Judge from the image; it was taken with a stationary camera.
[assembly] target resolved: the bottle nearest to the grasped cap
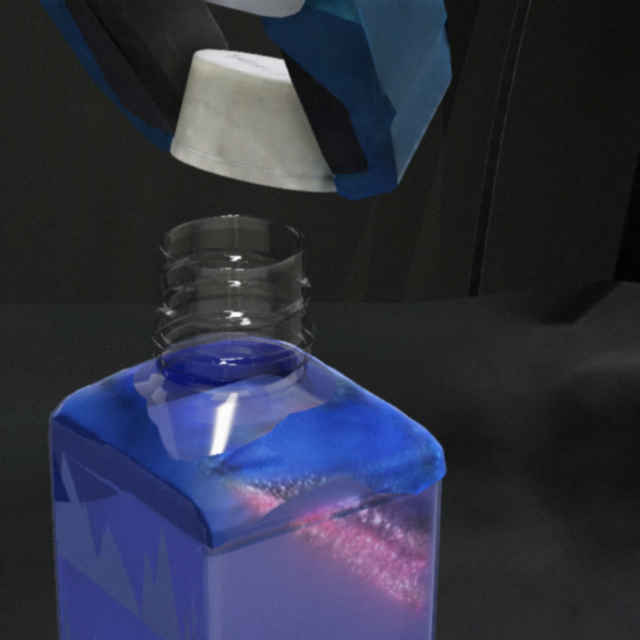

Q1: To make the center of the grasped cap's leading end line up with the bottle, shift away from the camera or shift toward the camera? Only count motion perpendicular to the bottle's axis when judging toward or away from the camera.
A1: toward
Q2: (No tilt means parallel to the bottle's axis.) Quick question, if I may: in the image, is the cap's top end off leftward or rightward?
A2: It is off 12° rightward.
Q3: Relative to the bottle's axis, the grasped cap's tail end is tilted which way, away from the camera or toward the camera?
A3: away
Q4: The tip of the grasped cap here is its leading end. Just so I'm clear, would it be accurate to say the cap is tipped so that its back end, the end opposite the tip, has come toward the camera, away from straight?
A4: No
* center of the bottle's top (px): [232, 240]
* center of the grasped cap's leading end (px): [258, 169]
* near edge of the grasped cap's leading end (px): [262, 185]
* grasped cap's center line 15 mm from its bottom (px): [271, 104]
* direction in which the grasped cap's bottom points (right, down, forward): [-0.20, 0.95, 0.22]
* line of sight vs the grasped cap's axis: 81°
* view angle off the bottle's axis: 67°
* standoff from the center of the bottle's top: 15.7 mm
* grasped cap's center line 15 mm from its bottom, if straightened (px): [258, 106]
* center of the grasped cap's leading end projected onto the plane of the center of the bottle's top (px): [258, 233]
